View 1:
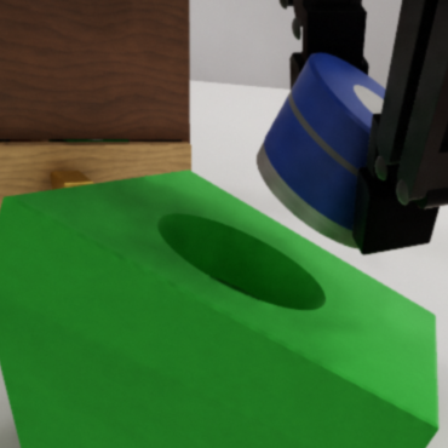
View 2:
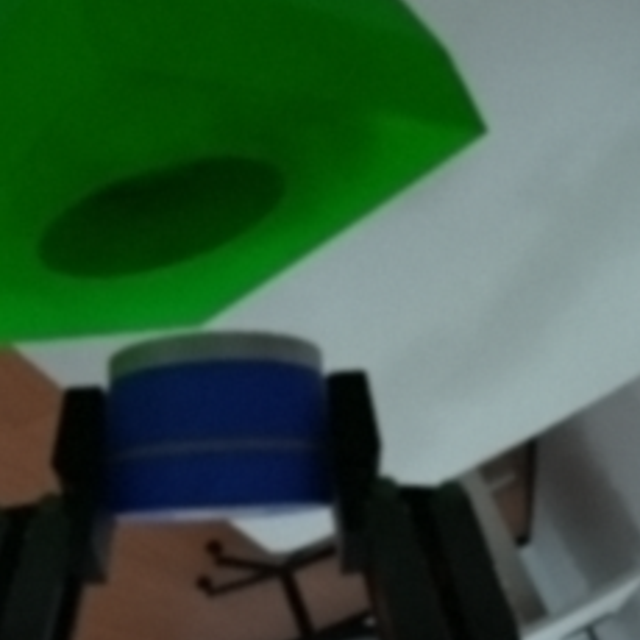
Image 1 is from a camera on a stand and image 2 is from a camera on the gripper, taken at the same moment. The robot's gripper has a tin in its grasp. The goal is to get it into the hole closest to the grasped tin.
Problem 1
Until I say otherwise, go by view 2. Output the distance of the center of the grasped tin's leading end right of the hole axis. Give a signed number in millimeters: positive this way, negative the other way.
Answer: 1
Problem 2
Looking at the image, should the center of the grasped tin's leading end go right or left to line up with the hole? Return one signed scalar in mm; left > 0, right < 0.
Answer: 1
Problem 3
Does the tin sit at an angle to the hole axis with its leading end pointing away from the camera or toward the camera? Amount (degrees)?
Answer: away, 3 degrees
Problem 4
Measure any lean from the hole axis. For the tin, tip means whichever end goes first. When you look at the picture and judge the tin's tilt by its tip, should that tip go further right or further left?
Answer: The tip should go further left.
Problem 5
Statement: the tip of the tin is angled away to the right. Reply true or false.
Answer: true
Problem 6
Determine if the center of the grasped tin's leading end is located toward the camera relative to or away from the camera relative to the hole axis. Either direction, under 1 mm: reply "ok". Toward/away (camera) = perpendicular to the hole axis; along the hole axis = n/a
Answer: away
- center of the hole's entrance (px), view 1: [248, 261]
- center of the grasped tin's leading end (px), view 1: [324, 197]
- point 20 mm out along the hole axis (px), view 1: [280, 190]
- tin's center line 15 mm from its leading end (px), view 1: [355, 151]
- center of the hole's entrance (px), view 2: [163, 224]
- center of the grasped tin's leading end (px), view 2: [214, 360]
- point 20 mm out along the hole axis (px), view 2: [198, 334]
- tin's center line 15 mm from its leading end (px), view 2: [218, 445]
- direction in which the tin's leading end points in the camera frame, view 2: [-0.04, -0.92, 0.39]
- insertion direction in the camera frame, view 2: [-0.30, -0.89, 0.35]
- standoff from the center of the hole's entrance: 22 mm
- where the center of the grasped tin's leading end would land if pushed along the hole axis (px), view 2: [178, 246]
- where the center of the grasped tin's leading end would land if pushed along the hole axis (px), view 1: [287, 270]
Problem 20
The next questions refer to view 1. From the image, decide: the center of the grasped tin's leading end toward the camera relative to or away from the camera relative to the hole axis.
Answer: away
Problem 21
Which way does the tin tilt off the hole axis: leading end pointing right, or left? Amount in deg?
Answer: left, 6 degrees
